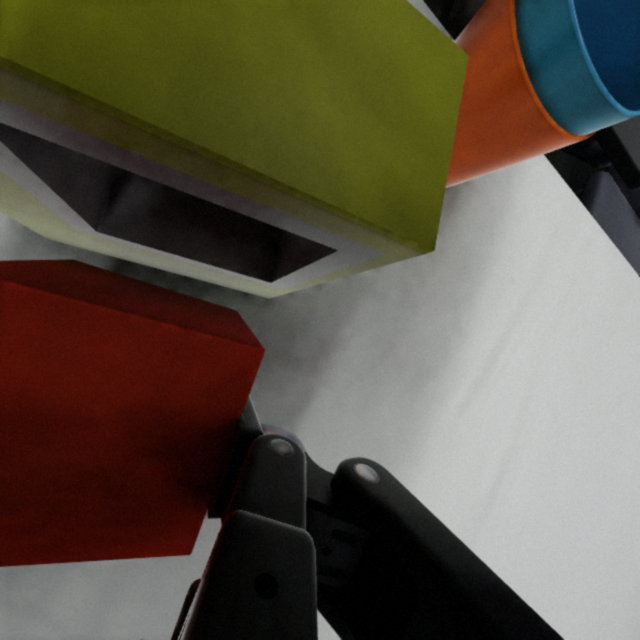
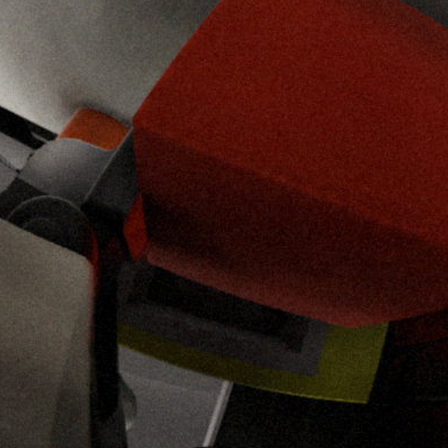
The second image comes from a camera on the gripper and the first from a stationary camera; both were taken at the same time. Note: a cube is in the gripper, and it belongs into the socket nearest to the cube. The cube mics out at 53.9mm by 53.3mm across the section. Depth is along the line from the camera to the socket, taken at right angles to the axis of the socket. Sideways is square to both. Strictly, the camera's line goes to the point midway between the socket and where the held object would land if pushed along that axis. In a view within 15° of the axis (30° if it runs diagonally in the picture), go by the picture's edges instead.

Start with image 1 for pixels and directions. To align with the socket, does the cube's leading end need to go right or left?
right
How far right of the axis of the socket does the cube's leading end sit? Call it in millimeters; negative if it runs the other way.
-6
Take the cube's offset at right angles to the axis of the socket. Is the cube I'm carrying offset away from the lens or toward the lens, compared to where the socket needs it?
It's offset away from the lens.
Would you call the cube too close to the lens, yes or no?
No
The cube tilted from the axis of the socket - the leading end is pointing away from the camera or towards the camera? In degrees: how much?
towards, 12 degrees
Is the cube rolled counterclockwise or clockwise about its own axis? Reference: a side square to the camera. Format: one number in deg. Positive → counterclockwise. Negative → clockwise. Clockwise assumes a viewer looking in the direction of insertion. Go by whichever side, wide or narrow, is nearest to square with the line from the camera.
+5
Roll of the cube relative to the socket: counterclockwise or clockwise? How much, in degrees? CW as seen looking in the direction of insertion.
clockwise, 2 degrees
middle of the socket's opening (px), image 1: x=194, y=239
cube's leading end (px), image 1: x=153, y=297
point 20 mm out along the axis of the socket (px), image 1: x=174, y=316
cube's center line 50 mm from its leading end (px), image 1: x=98, y=461
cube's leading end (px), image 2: x=281, y=208
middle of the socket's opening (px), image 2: x=239, y=248
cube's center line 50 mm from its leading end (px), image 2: x=385, y=80
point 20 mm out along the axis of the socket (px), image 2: x=247, y=240
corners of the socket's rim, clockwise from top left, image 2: x=185, y=144, x=339, y=194, x=300, y=353, x=127, y=302
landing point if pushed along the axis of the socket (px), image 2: x=270, y=219
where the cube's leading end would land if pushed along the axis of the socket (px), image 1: x=168, y=242
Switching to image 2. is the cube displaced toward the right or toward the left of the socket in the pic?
toward the right
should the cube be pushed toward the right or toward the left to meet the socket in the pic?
toward the left
